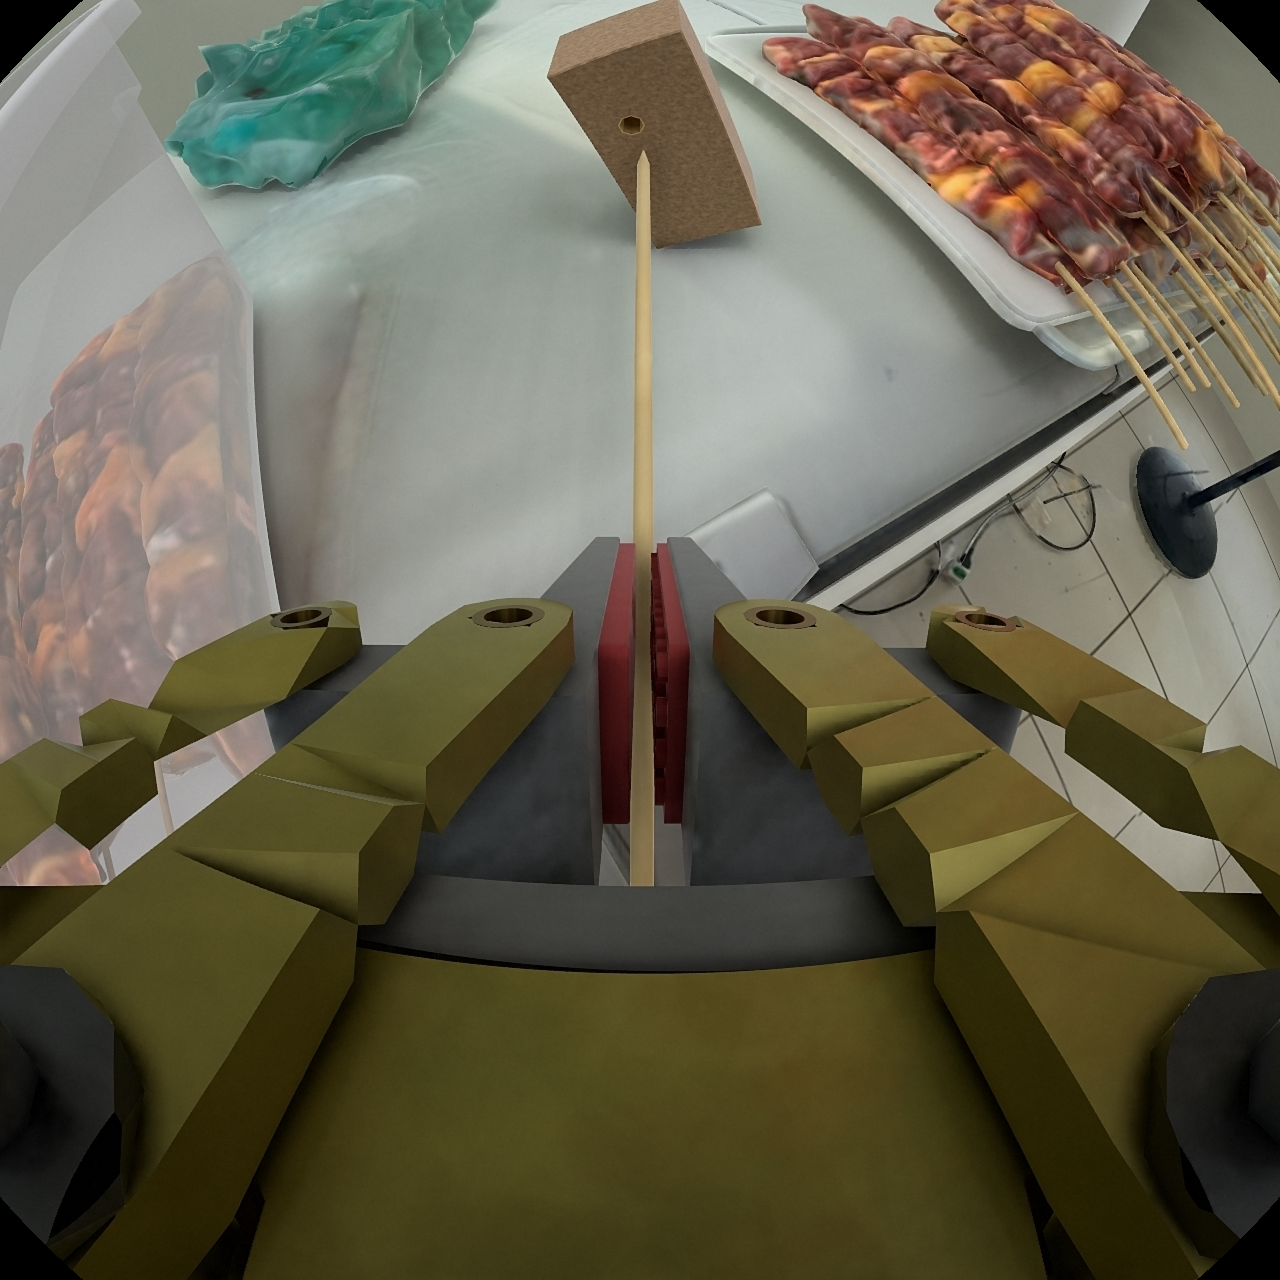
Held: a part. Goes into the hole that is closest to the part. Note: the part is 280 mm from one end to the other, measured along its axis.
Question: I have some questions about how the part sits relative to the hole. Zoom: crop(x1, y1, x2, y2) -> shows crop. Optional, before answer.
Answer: crop(610, 80, 720, 190)
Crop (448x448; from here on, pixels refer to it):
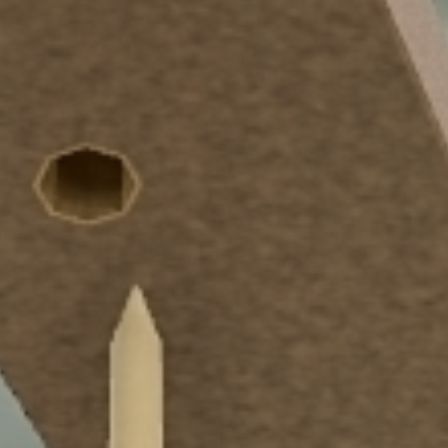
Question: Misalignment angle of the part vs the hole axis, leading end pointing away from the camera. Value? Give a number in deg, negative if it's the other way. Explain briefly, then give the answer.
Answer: Leading end at (136, 288)
20 mm back along its center line: (136, 383)
If it were straight, that would be at (134, 400)
The difference has a component of 16.8 px toward the camera
At about 8.56 px/mm, that's 16.8 / 8.56 = 2.0 mm
Its tail end leans asin(2.0 / 20) = 6° that way, so its leading end points away from the camera
Answer: 6
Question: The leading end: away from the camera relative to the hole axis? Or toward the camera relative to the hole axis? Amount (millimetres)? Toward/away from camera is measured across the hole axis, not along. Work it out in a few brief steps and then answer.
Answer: Leading end at (136, 288), hole at (87, 184)
Gap along the axis ≈ 5.7 mm
Pushed straight in, it lands at (136, 259)
Its miss has a component of 73.0 px away from the camera
Scale that way ≈ 8.26 px/mm
Offset = 73.0 / 8.26 = 8.8 mm
Answer: Away, 8.8 mm
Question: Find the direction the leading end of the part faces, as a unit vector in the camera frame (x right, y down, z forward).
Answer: [0.00, -0.97, 0.26]
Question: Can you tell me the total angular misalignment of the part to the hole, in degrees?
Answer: 6 degrees
